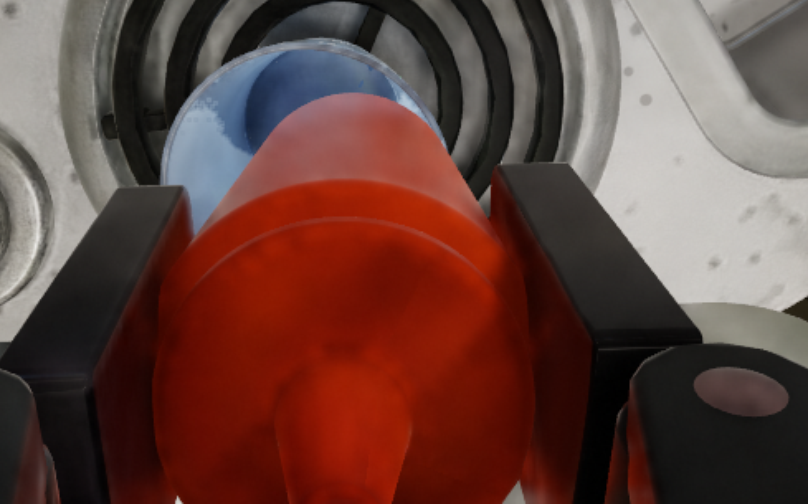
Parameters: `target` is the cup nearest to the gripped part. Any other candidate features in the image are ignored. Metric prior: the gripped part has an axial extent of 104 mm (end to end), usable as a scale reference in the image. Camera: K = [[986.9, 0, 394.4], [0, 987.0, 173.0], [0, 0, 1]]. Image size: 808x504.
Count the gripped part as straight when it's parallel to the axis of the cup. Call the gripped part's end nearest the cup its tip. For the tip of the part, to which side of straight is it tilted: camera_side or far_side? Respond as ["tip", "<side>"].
["tip", "far_side"]
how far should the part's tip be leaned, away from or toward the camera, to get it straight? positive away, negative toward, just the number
-5°
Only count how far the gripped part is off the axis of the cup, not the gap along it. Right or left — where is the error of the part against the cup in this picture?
Right
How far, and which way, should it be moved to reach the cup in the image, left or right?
7.6 mm left
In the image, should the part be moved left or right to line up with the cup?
Left
